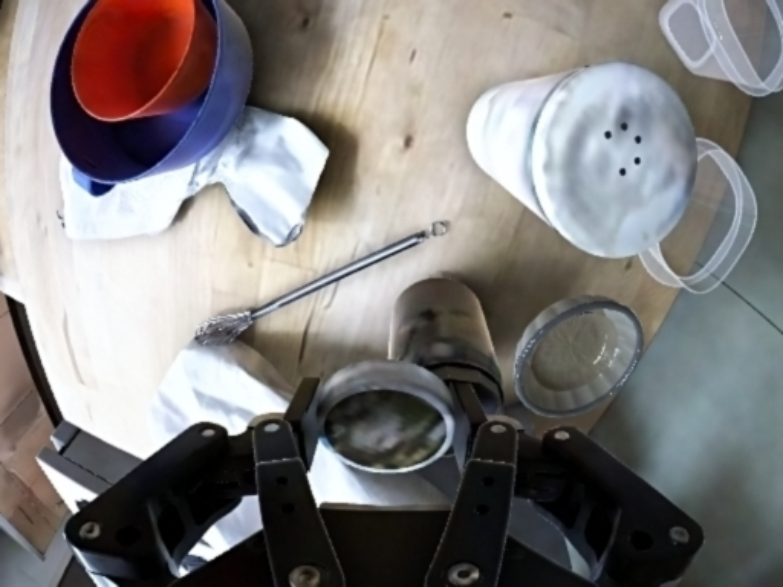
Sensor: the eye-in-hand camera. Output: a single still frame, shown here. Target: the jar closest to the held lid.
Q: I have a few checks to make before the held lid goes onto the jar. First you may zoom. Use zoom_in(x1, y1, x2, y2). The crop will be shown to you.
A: zoom_in(120, 177, 530, 587)
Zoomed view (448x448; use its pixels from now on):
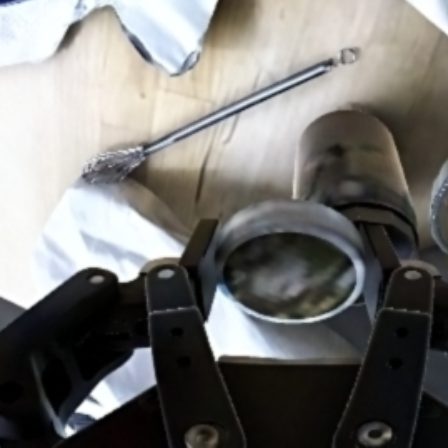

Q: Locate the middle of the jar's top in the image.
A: [358, 267]

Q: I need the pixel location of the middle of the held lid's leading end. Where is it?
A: [290, 256]

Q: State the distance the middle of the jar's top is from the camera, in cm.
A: 16.1 cm

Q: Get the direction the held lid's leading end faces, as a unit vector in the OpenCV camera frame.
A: [0.02, -0.47, 0.88]

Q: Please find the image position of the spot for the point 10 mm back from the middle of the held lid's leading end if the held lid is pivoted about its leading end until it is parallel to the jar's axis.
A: [288, 276]

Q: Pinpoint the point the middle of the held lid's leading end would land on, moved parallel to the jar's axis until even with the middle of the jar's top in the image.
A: [290, 249]

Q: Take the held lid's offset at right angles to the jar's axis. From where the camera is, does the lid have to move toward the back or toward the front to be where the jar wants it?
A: back

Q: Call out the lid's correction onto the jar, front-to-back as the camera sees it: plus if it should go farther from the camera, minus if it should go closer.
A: +10.7 mm

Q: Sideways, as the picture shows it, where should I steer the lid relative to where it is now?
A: Further right

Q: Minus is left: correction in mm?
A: 25.5 mm
